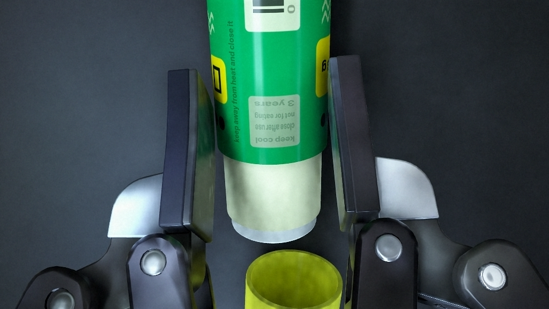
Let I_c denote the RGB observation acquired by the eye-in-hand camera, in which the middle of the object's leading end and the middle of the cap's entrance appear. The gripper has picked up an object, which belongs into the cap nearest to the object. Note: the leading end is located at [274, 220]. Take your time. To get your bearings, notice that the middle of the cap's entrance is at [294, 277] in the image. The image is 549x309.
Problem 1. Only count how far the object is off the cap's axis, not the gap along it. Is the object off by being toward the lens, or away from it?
Toward the lens, 3 mm.
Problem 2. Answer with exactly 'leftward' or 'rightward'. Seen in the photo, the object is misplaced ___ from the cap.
leftward
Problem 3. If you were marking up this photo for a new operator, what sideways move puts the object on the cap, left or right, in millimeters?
Right, 8 mm
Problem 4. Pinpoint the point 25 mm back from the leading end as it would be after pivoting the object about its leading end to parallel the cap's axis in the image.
[279, 141]
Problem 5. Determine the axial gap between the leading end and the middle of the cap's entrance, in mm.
22
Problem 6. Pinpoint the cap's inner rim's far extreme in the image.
[295, 251]
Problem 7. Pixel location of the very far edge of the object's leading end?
[276, 199]
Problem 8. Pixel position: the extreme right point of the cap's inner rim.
[338, 281]
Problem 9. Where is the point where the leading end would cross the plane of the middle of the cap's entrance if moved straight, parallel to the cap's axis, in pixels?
[269, 280]
